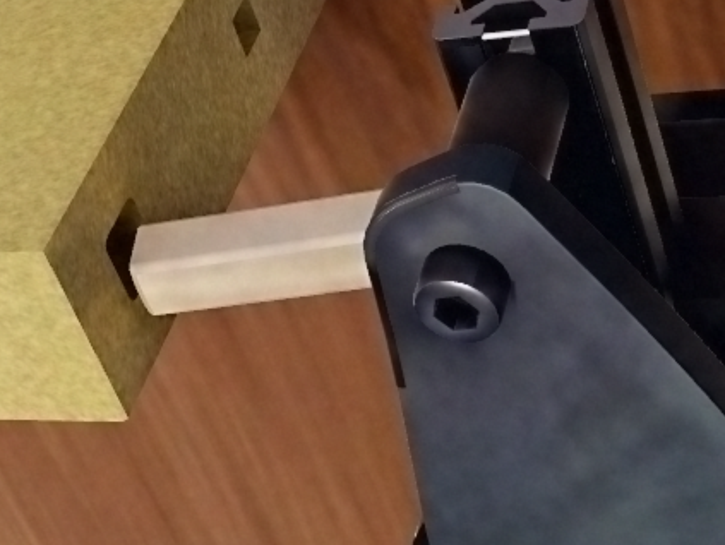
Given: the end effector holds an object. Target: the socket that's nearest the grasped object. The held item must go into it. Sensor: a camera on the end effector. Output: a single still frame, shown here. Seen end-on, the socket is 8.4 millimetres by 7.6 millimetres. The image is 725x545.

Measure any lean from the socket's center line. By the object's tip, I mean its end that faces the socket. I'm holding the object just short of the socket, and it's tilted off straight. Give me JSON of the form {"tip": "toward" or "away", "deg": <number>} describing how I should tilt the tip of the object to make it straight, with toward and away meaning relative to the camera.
{"tip": "away", "deg": 7}

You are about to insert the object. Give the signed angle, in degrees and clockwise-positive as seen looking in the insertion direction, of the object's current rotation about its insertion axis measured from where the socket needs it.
-5°

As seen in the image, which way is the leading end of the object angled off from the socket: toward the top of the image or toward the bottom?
bottom

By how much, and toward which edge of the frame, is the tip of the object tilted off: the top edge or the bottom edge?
6° toward the bottom edge

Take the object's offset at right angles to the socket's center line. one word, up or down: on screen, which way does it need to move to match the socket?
up
